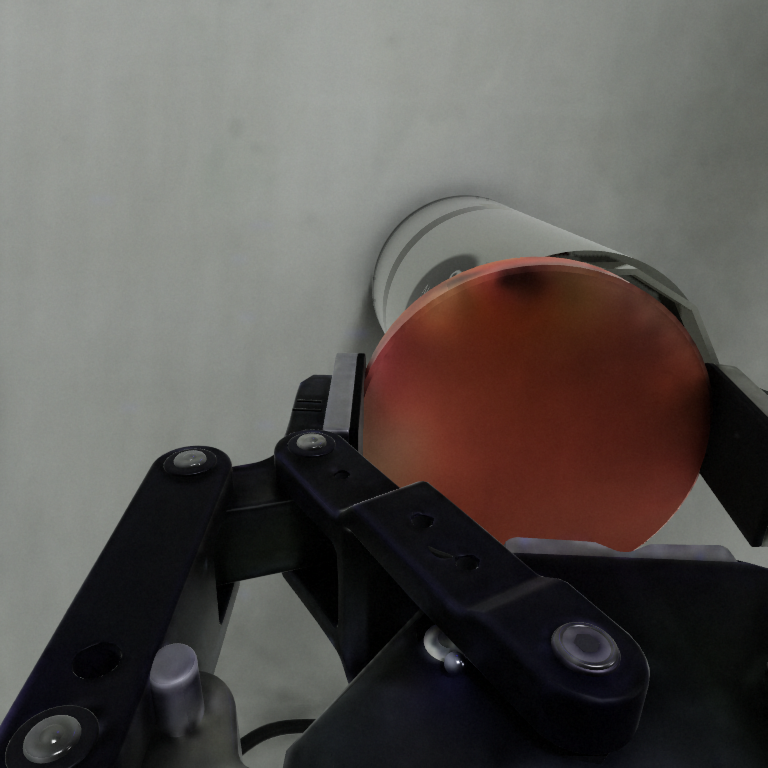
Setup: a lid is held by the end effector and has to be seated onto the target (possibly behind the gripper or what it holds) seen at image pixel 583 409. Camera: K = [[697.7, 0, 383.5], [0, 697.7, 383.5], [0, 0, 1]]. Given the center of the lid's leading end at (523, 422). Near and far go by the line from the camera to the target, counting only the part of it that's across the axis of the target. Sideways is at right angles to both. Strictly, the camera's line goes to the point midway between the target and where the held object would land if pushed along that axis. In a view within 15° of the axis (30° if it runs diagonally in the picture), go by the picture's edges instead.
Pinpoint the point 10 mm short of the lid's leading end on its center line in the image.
(532, 442)

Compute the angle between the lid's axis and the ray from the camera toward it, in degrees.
28

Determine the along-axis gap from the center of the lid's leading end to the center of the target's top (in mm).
7

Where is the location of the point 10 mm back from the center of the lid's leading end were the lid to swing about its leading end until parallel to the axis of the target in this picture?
(537, 441)

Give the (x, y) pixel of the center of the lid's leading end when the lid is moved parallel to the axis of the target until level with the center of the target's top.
(514, 410)

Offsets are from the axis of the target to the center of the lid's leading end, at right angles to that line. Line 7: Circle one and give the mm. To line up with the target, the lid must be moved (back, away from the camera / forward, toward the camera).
Back, away from the camera, 12 mm

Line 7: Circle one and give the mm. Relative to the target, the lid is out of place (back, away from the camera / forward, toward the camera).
Forward, toward the camera, 12 mm

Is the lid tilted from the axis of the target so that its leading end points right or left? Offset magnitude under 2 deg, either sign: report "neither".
Right

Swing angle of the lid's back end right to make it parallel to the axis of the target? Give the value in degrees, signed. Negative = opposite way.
6
